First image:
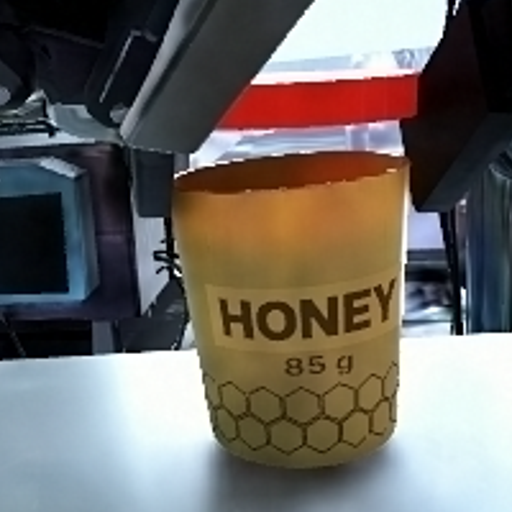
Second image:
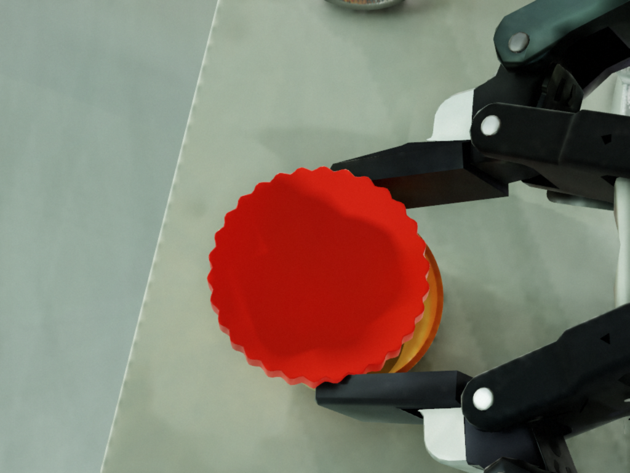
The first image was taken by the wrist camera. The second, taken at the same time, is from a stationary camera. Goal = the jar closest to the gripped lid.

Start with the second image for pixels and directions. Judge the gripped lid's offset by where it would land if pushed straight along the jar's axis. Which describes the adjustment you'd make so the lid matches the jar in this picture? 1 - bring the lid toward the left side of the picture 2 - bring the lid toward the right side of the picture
2

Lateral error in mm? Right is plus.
-6.8 mm

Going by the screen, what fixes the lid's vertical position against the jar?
Bring it lower

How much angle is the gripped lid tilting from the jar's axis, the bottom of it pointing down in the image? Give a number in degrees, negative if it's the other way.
3.5

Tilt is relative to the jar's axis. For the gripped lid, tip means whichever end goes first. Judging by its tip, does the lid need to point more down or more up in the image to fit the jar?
up
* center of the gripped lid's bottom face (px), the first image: x=281, y=117
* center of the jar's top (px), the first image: x=283, y=168
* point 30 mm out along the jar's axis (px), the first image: x=273, y=3
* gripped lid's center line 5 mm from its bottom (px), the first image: x=281, y=91
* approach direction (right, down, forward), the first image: [0.11, 0.96, 0.25]
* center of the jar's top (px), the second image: x=347, y=295
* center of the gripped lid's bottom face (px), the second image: x=318, y=280
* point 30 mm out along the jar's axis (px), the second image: x=350, y=270
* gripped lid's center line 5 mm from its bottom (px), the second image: x=318, y=274
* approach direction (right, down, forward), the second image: [0.00, 0.22, 0.98]
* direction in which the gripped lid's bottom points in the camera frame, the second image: [0.00, 0.28, 0.96]
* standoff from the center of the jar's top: 8.8 mm
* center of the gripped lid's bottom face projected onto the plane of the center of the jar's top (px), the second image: x=318, y=287
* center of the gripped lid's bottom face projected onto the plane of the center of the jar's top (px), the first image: x=284, y=163

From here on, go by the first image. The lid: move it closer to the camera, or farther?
Closer
